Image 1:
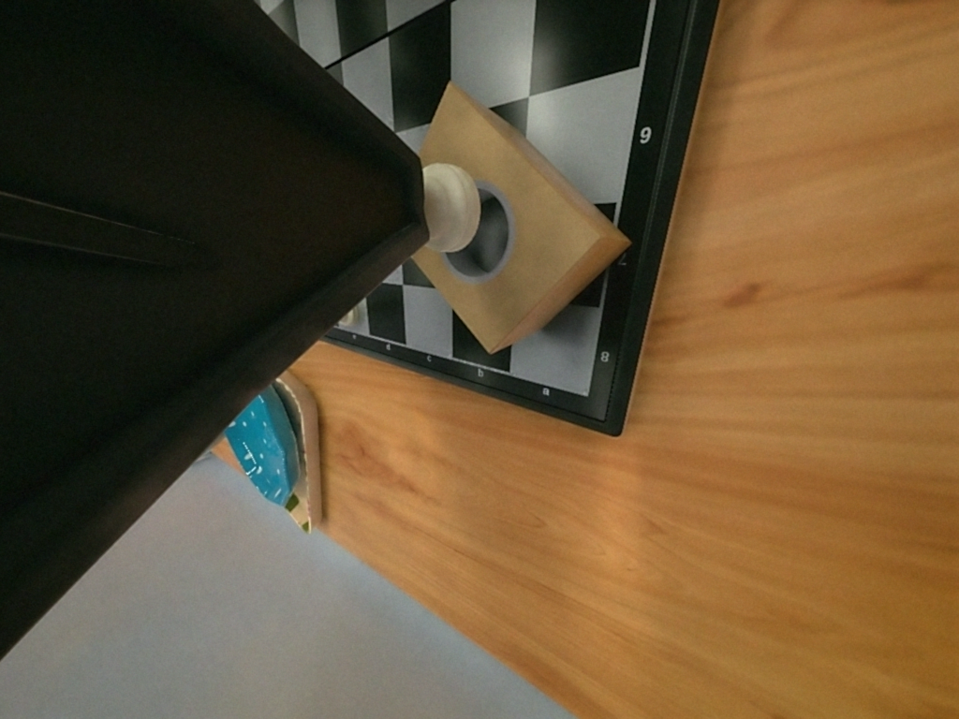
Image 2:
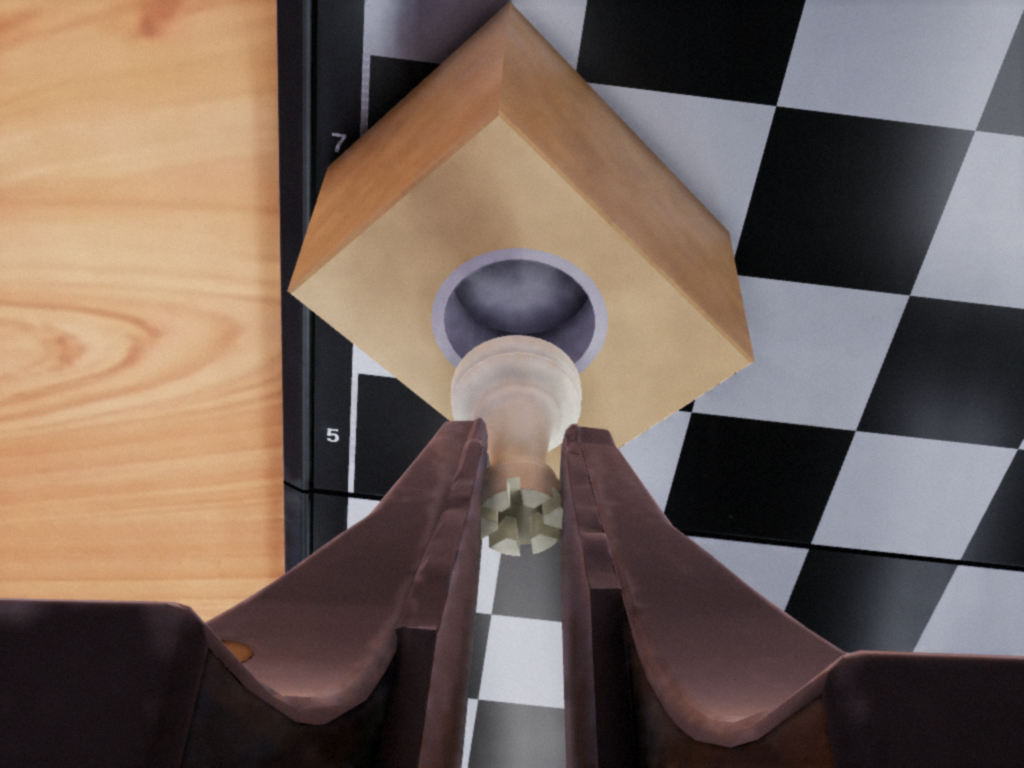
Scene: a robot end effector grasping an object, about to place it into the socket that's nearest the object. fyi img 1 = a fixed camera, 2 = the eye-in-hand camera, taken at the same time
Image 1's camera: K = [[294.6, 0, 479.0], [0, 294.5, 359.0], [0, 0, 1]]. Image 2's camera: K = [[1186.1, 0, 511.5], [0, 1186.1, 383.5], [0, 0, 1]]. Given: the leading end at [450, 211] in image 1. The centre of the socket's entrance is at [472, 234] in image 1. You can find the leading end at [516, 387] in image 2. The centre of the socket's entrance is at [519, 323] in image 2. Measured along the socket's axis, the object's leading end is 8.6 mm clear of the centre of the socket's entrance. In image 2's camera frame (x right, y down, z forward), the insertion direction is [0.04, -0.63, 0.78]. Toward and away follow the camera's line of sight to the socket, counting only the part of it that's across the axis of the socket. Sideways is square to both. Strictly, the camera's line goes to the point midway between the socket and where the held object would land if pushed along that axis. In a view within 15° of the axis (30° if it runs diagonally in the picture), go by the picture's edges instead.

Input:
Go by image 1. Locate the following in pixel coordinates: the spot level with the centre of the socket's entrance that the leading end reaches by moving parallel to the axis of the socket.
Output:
[472, 215]
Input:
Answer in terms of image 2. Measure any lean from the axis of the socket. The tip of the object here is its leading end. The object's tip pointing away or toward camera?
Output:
away
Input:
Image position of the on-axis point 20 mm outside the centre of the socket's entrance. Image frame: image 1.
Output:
[417, 229]
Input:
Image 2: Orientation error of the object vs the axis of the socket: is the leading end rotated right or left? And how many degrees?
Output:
left, 3 deg
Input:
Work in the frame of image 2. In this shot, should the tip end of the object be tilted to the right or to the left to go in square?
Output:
It should be tilted to the right.
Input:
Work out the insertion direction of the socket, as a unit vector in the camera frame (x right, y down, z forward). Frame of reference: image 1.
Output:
[0.56, -0.27, 0.78]
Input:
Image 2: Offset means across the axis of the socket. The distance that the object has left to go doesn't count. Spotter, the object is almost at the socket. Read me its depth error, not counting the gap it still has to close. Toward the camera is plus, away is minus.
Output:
-4.7 mm
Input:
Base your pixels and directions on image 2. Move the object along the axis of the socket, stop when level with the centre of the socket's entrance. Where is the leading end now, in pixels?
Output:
[518, 349]
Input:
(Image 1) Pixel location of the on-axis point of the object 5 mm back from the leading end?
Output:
[435, 209]
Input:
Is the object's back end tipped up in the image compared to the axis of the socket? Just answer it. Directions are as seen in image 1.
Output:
no
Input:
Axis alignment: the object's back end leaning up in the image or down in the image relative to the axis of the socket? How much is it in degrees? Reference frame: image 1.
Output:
down, 3 deg
